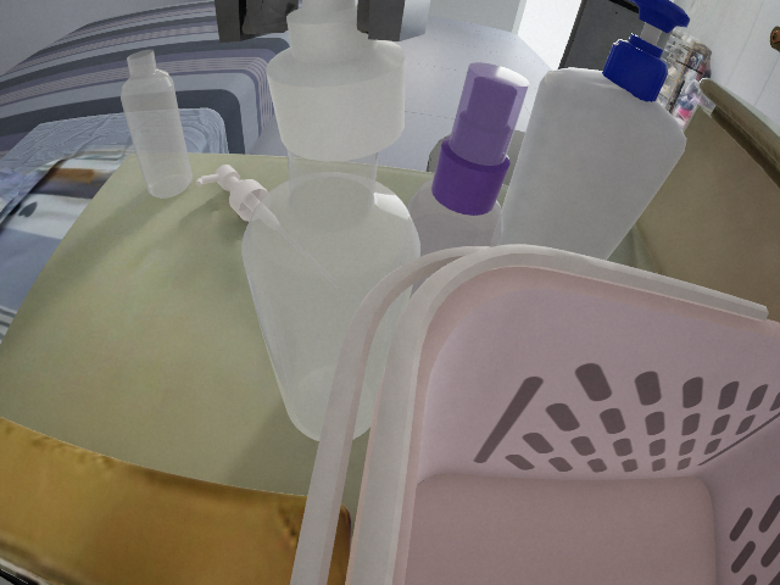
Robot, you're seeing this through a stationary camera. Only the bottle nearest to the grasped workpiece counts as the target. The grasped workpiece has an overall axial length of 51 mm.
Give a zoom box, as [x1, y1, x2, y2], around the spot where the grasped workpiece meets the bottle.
[140, 0, 520, 380]
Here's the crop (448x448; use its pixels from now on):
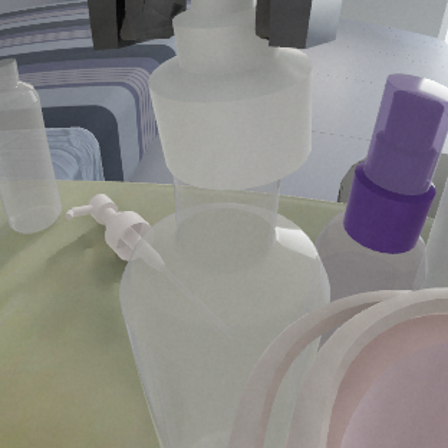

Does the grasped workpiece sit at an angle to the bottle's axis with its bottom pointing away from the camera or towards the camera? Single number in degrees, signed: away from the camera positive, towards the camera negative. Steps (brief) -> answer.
Bottom at [237, 148]
20 mm back along its center line: [230, 39]
If it were straight, that would be at [245, 37]
The difference has a component of 1.7 px towards the camera
At about 1.47 px/mm, that's 1.7 / 1.47 = 1.2 mm
Its top leans asin(1.2 / 20) = 3° that way, so its bottom points away from the camera
Answer: 3

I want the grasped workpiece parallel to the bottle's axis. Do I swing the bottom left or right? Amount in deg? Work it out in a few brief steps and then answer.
Bottom at [237, 148]
20 mm back along its center line: [230, 39]
If it were straight, that would be at [245, 37]
The difference has a component of 15.1 px left
At about 6.76 px/mm, that's 15.1 / 6.76 = 2.2 mm
Its top leans asin(2.2 / 20) = 6° that way, so its bottom points right
Answer: 6° left

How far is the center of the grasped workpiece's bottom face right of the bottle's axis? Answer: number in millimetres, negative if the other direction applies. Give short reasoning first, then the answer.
Bottom at [237, 148], bottle at [225, 234]
Gap along the axis ≈ 18.4 mm
Pushed straight on, it lands at [233, 231]
Its miss has a component of 8.3 px right
Scale that way ≈ 5.11 px/mm
Offset = 8.3 / 5.11 = 1.6 mm
Answer: 1.6
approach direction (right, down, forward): [-0.12, 0.61, 0.78]
